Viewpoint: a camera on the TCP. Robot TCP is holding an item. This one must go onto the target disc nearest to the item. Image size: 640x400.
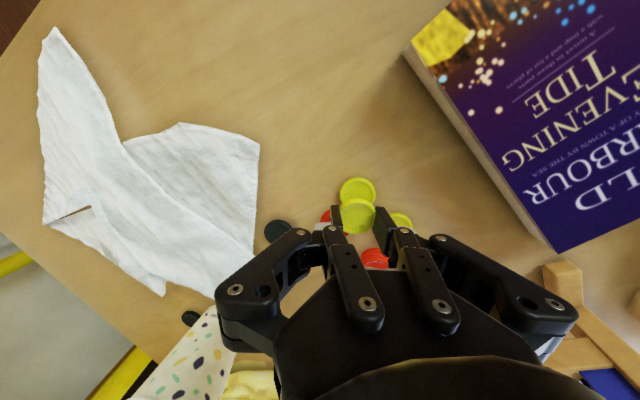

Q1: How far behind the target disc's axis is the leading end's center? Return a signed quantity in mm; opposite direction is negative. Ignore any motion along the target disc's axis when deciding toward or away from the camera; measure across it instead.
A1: 6.7
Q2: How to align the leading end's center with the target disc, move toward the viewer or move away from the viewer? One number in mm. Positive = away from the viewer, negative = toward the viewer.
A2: -6.7
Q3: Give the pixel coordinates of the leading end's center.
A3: x=355, y=214
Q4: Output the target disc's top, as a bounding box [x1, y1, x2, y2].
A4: [339, 179, 375, 211]
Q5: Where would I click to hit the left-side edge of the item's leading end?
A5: x=335, y=216
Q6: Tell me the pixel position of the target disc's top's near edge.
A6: x=357, y=179
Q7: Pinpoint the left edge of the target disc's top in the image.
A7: x=339, y=196
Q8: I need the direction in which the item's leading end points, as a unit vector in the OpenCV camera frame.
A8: [0.02, -0.51, 0.86]
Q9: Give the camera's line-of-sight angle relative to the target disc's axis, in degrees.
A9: 24°
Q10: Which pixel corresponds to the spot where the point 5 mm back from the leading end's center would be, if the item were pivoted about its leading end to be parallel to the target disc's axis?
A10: x=355, y=217
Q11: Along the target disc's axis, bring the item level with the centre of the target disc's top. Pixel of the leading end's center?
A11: x=355, y=202
